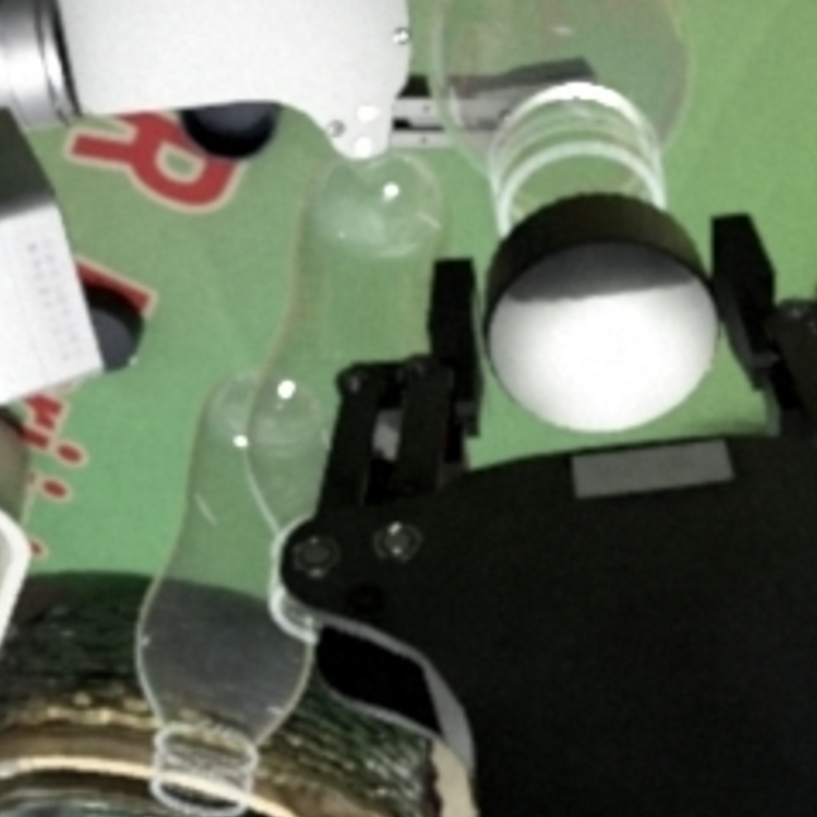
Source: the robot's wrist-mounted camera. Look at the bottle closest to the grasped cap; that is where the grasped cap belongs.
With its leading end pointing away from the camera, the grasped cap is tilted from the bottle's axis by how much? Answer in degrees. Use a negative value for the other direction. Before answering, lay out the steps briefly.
Leading end at [595, 289]
10 mm back along its center line: [600, 317]
If it were straight, that would be at [600, 324]
The difference has a component of 6.3 px toward the camera
At about 4.3 px/mm, that's 6.3 / 4.3 = 1.5 mm
Its back end leans asin(1.5 / 10) = 9° that way, so its leading end points away from the camera
Answer: 9
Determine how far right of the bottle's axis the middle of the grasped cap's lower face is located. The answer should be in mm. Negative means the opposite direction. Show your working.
Leading end at [595, 289], bottle at [582, 217]
Gap along the axis ≈ 21.4 mm
Pushed straight on, it lands at [585, 223]
Its miss has a component of 1.6 px right
Scale that way ≈ 5.1 px/mm
Offset = 1.6 / 5.1 = 0.3 mm
Answer: 0.3
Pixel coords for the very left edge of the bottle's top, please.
[497, 229]
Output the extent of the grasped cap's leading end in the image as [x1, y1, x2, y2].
[483, 190, 705, 380]
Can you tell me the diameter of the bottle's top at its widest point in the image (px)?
170 px
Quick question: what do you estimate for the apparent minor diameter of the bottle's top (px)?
137 px
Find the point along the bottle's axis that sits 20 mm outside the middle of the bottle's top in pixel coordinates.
[591, 278]
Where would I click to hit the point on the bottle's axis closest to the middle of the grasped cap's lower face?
[592, 283]
